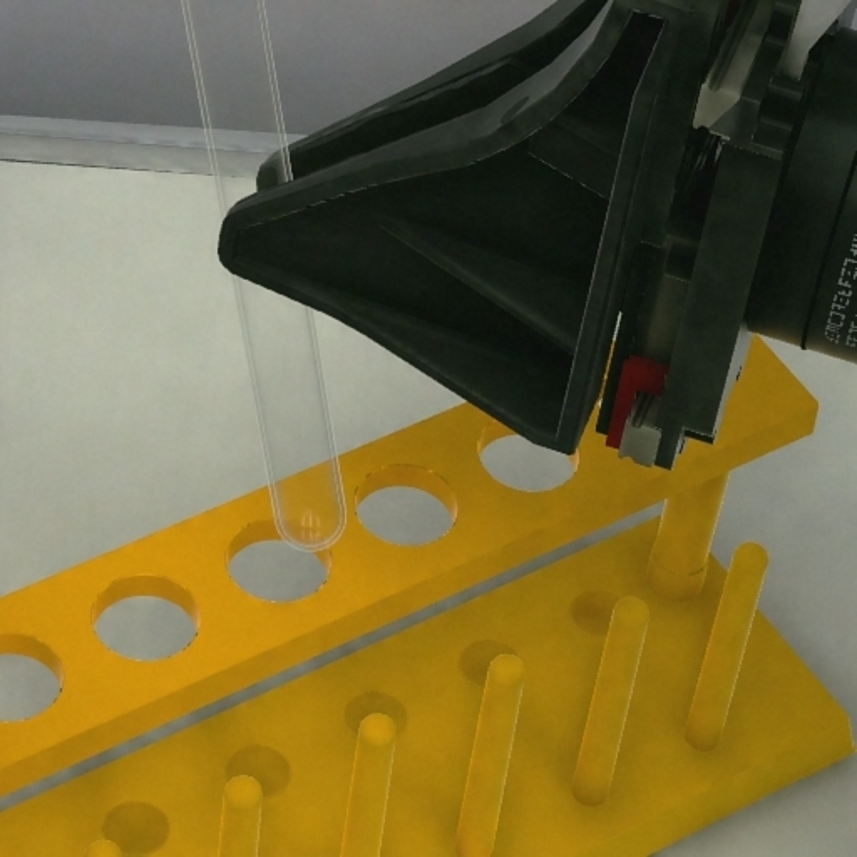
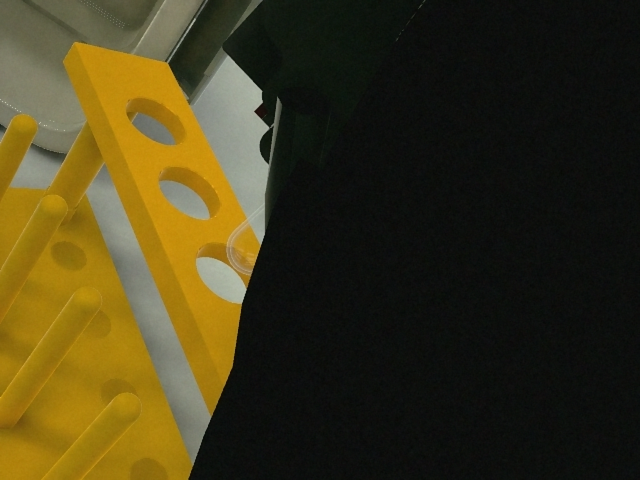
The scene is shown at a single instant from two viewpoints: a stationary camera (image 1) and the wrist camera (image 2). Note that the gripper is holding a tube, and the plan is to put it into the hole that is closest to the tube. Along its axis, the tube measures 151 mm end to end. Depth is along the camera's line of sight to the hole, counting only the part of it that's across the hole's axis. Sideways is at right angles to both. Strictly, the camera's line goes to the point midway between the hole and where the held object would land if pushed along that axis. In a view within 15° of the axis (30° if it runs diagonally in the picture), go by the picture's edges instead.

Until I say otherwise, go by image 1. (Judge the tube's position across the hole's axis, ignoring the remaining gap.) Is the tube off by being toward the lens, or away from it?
Toward the lens, 2.7 mm.
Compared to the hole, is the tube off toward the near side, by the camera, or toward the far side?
Toward the near side, 2.7 mm.
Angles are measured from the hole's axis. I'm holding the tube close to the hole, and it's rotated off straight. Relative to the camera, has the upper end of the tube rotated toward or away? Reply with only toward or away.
away
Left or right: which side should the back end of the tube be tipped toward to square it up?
Right
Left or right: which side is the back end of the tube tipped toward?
Left
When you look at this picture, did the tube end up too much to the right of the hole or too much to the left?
right
